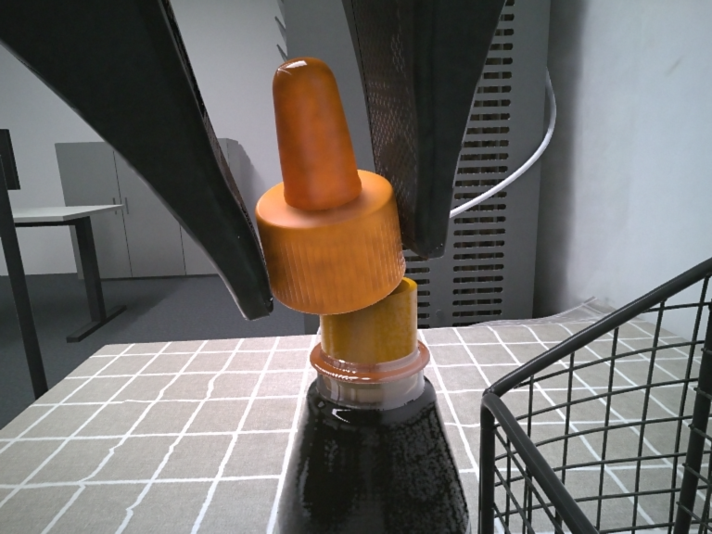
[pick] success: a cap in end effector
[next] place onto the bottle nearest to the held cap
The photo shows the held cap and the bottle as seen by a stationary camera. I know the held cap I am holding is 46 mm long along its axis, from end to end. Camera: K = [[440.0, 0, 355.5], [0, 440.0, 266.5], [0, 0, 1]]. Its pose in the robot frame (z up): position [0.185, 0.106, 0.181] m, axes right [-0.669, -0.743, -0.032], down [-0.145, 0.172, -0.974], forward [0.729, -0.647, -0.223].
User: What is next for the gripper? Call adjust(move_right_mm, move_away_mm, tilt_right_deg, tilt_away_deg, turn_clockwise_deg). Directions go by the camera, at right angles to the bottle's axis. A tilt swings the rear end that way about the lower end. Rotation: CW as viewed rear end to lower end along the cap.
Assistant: adjust(7.2, 8.0, 5, 21, 0)
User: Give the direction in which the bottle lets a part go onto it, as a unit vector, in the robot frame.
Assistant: [0.00, 0.00, -1.00]
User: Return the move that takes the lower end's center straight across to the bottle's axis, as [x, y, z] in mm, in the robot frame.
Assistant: [1.3, -10.7, 0.0]
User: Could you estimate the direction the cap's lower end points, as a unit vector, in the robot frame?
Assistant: [0.21, -0.31, -0.93]
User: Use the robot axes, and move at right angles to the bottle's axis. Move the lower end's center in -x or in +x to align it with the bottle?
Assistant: +x
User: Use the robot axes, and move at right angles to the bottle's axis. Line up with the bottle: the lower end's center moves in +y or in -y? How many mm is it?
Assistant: -y, 10.7 mm
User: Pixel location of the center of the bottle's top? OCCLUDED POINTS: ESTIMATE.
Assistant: [367, 285]
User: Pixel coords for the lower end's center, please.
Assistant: [337, 271]
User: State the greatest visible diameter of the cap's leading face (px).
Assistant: 137 px
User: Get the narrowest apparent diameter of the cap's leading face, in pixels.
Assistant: 76 px
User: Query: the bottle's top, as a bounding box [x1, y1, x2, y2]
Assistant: [318, 273, 416, 299]
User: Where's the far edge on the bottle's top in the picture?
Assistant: [365, 273]
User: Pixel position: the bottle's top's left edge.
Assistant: [318, 287]
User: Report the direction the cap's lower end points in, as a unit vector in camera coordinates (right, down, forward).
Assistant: [0.12, 0.82, 0.56]
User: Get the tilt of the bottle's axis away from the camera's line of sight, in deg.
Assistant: 75 degrees
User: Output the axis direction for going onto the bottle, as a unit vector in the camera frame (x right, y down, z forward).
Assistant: [0.03, 0.97, 0.22]
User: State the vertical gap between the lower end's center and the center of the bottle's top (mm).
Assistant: 5.8 mm
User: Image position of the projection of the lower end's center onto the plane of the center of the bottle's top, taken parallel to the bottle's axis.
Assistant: [338, 295]
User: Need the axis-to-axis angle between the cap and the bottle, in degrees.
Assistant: 22 degrees
